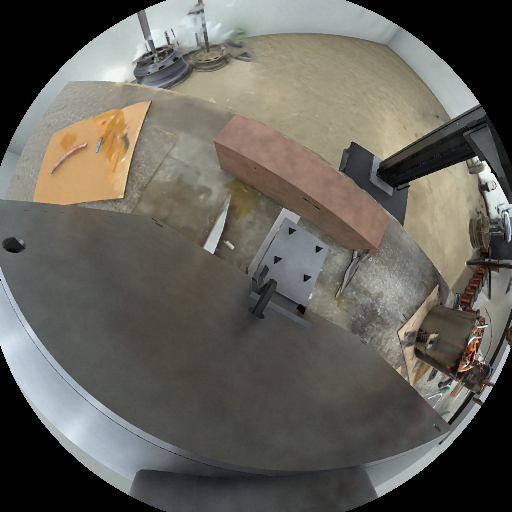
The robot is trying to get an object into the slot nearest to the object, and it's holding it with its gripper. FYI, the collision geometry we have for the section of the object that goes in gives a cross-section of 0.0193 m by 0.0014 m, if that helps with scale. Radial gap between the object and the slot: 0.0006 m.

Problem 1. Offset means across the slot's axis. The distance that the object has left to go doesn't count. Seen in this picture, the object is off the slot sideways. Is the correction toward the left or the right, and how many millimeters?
Toward the right, 11.7 mm
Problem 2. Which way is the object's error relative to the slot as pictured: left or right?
Left
